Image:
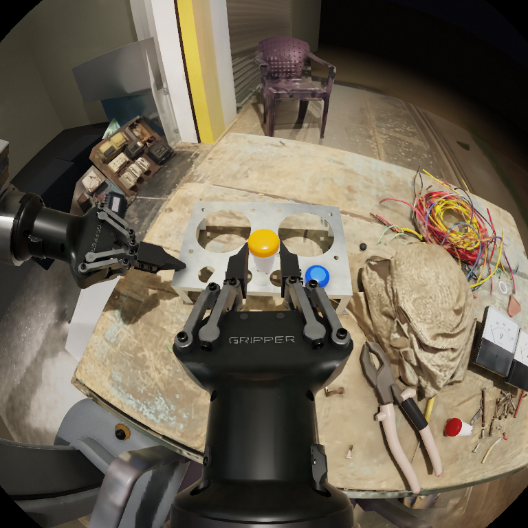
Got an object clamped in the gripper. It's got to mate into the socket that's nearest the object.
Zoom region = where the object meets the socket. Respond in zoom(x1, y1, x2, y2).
zoom(210, 200, 310, 300)
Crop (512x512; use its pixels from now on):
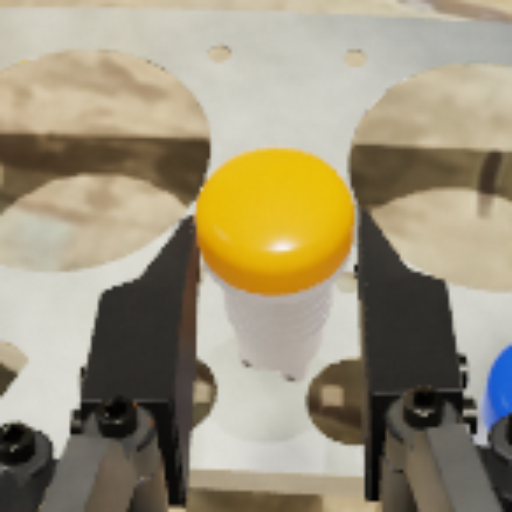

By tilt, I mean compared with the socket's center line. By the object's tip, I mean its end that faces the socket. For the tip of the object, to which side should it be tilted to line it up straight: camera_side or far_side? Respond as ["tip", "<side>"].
["tip", "far_side"]

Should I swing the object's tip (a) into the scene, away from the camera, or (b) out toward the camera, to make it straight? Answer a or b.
a

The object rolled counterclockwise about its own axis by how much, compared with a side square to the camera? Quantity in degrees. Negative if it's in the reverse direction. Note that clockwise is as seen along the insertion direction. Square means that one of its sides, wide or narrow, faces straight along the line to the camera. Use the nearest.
-23.8

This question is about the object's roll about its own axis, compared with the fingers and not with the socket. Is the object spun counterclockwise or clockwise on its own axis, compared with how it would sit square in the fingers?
Clockwise

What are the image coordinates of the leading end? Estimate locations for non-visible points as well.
(280, 355)

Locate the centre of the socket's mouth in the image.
(356, 400)

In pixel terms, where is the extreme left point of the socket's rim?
(305, 398)

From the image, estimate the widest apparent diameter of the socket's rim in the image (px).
100 px

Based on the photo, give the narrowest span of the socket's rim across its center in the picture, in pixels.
89 px

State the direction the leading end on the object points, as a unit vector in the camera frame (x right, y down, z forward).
[0.02, 0.55, 0.84]

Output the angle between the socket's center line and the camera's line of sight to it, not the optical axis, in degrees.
27.8 degrees

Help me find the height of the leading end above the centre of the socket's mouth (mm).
19.7 mm

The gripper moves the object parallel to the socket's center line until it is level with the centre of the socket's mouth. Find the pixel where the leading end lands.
(281, 401)
